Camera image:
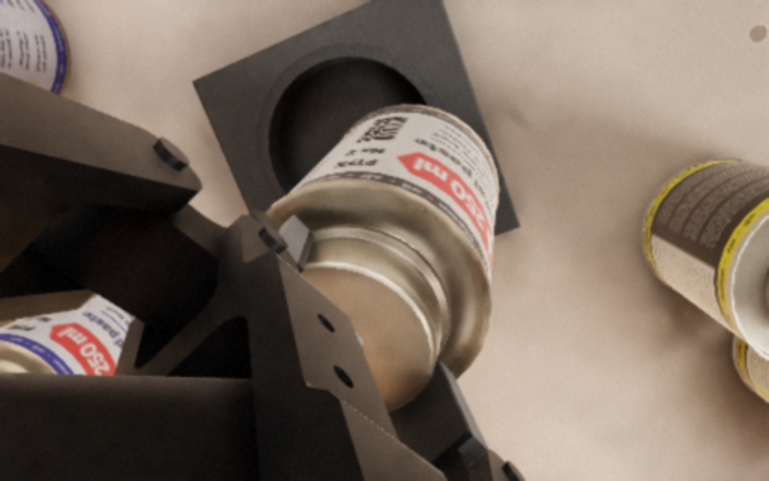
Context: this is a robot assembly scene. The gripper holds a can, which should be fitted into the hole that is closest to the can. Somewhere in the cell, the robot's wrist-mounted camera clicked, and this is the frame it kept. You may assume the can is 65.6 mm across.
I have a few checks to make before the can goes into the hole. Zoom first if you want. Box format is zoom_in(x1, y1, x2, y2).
zoom_in(100, 0, 580, 480)
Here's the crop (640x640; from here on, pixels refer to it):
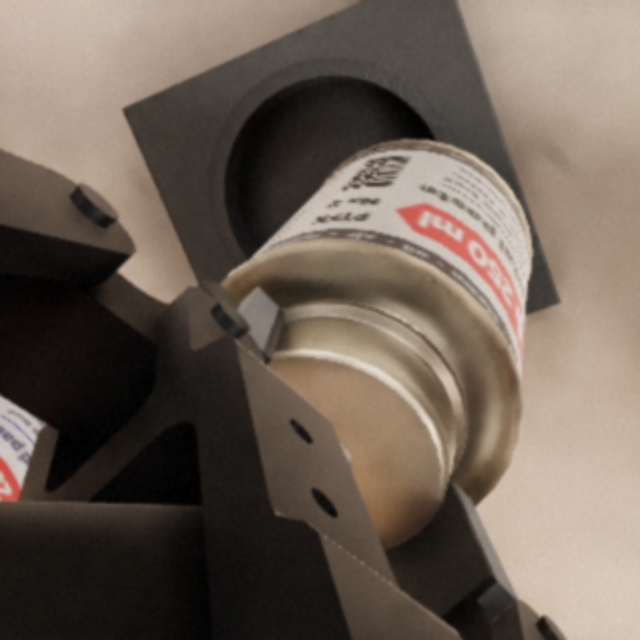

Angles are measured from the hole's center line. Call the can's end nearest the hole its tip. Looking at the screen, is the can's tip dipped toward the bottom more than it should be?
No

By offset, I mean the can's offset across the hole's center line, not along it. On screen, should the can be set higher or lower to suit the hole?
higher

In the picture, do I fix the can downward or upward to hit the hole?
Fix it upward in the picture.

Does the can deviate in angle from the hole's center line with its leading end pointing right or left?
Right
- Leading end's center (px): (415, 253)
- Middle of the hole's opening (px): (334, 194)
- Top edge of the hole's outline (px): (332, 75)
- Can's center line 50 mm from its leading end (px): (379, 333)
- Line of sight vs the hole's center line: 10°
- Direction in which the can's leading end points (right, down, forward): [0.21, -0.45, 0.87]

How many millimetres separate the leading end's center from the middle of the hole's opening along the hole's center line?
Can't tell exactly from nearly end-on: roughly 10 to 34 mm. A look from the side would help.
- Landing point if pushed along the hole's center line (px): (419, 244)
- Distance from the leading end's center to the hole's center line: 31.0 mm
